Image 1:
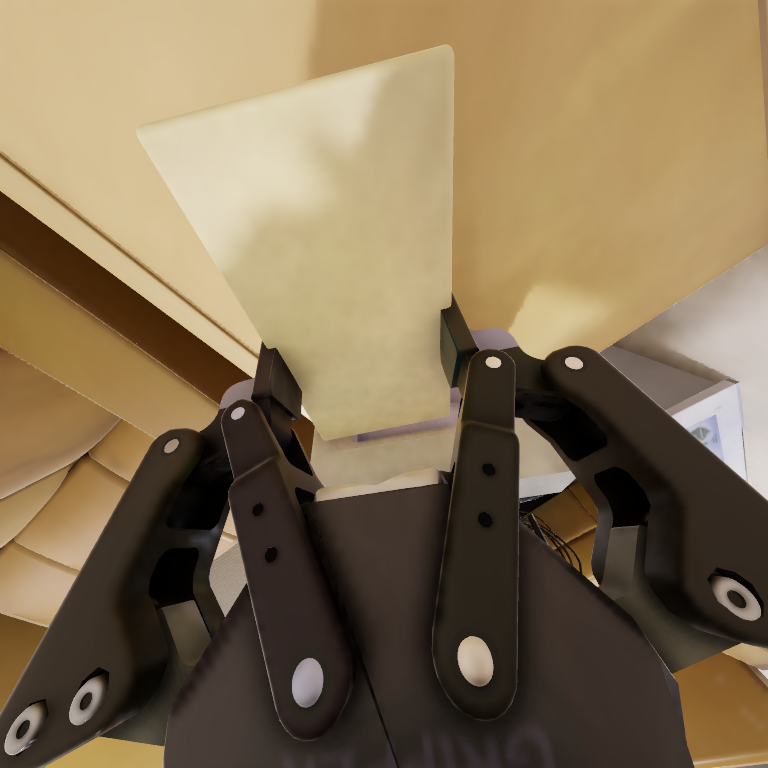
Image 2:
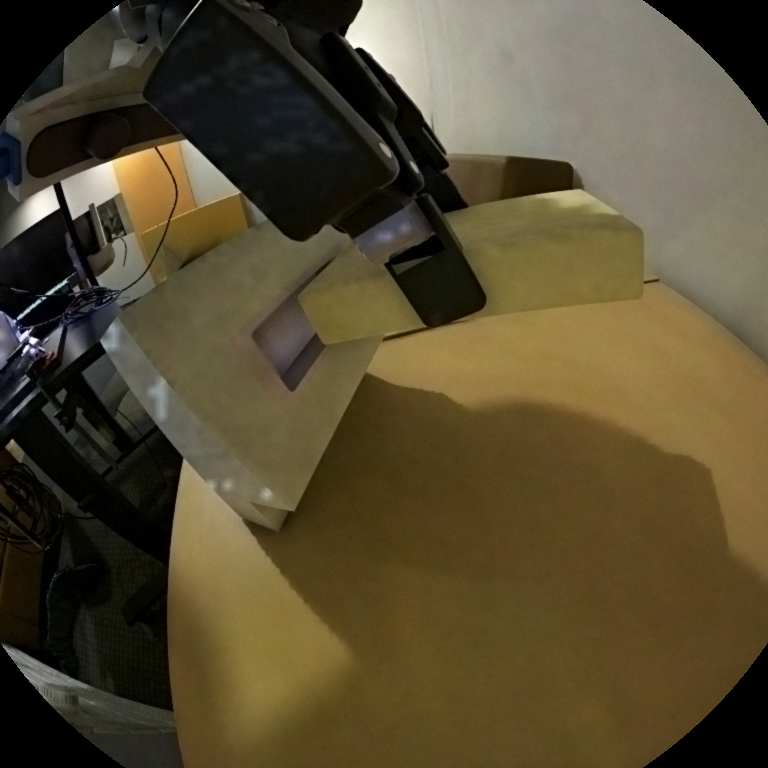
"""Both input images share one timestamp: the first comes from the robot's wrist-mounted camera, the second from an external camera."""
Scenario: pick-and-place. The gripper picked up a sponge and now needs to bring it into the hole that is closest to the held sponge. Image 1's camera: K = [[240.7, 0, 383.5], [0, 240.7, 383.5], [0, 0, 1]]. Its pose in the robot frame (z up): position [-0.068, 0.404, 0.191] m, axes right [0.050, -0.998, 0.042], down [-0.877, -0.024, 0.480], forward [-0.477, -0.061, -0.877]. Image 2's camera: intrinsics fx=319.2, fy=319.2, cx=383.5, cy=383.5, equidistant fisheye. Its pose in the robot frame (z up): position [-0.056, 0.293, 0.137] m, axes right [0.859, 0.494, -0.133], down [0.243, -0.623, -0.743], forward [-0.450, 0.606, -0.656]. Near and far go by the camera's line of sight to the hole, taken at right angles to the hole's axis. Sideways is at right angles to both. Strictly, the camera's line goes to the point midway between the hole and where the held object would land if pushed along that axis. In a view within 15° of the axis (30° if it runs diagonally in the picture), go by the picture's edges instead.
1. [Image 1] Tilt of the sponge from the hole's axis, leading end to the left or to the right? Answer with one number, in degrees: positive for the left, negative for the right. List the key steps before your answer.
Leading end at (384, 413)
50 mm back along its center line: (362, 335)
If it were straight, that would be at (366, 339)
The difference has a component of 3.3 px to the left
At about 2.46 px/mm, that's 3.3 / 2.46 = 1.3 mm
Its rear end leans asin(1.3 / 50) = 1° that way, so its leading end points to the right
Answer: -1

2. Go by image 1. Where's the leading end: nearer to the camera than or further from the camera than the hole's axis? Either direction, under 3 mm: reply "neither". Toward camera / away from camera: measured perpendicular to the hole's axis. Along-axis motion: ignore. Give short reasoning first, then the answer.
Image 1: leading end at (384, 413), hole at (411, 412)
Image 2: leading end at (341, 283), hole at (315, 313)
Let g be the gap along the axis, d the offset away from image 1's camera, and s the offset to the right in image 1
s ≈ -15.6 mm
In image 1 it looks 0.6 mm out along the axis: 0.6 g + 0.8 d + 0.07 s = 0.6
In image 2 it looks -9.5 mm across the axis (down is positive): 0.94 d + 0.34 s = -9.5
Solving: g = 8.8 mm, d = -4.5 mm
Answer: nearer

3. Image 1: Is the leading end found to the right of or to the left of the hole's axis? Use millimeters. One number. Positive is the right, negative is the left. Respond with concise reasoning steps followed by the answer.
Leading end at (384, 413), hole at (411, 412)
Gap along the axis ≈ 8.9 mm
Pushed straight in, it lands at (386, 422)
Its miss has a component of 26.9 px to the left
Scale that way ≈ 1.72 px/mm
Offset = 26.9 / 1.72 = 15.6 mm
Answer: -15.6

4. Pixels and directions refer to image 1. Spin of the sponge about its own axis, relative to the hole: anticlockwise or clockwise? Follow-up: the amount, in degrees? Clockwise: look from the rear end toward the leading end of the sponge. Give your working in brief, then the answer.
Across its leading end, its midline runs from (325, 425) to (444, 401)
Matched to the hole, that would run from (325, 424) to (444, 402)
So it's rolled about 1° anticlockwise
Answer: anticlockwise, 1°

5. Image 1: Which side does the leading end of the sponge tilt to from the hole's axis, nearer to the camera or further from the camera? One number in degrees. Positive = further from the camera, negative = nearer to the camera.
-3

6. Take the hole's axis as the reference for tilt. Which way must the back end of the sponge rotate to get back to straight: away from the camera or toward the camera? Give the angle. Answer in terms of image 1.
Toward the camera, 3°

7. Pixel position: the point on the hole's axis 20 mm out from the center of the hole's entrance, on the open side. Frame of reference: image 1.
(409, 389)

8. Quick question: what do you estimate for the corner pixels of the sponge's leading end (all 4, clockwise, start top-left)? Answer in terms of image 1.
(326, 409), (438, 387), (450, 417), (323, 442)

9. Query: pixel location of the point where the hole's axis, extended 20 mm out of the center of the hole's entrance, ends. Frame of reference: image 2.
(352, 301)

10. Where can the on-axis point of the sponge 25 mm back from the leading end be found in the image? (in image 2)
(391, 269)

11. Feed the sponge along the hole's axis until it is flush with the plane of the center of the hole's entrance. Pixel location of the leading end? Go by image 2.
(326, 288)

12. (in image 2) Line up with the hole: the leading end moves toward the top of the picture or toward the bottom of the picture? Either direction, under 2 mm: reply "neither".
down

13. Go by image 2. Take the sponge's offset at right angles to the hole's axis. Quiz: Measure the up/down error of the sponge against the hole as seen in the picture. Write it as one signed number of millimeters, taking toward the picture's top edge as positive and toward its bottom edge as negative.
+9.0 mm
